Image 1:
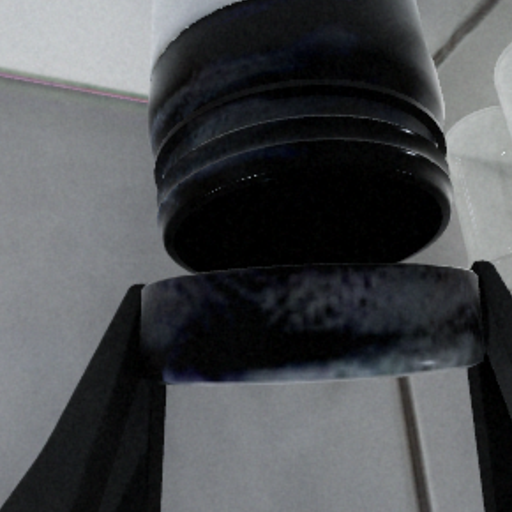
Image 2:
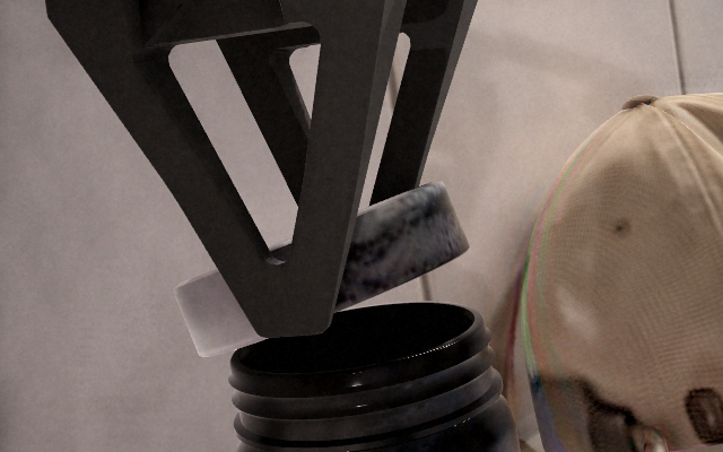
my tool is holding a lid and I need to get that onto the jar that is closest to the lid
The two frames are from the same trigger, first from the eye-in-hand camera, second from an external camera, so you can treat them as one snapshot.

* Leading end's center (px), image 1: (312, 284)
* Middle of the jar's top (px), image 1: (311, 241)
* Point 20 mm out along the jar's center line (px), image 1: (321, 338)
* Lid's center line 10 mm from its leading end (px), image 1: (314, 334)
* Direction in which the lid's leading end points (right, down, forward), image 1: [-0.05, -0.98, 0.21]
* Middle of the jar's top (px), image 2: (356, 335)
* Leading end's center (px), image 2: (335, 301)
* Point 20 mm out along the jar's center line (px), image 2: (340, 247)
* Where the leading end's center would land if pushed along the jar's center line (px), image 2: (341, 336)
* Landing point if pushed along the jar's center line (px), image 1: (308, 248)
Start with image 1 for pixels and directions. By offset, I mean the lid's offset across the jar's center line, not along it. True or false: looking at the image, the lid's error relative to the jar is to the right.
False
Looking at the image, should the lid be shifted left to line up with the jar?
No
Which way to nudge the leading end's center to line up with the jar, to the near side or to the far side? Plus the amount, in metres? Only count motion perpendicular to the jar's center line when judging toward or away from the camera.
0.0037 m to the near side
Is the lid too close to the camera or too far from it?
Too far
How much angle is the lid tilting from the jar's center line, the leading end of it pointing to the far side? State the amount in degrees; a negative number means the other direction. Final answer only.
-13.8
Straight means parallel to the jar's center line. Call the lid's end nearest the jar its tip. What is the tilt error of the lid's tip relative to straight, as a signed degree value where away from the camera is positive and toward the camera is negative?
-13.8°
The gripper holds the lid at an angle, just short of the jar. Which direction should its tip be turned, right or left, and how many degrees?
Left, 4.2 degrees
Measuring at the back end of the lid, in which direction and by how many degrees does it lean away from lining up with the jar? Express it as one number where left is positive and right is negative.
+4.2°
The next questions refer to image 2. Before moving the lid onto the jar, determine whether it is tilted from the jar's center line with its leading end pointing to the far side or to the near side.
Near side
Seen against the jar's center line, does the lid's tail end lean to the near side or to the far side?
Far side
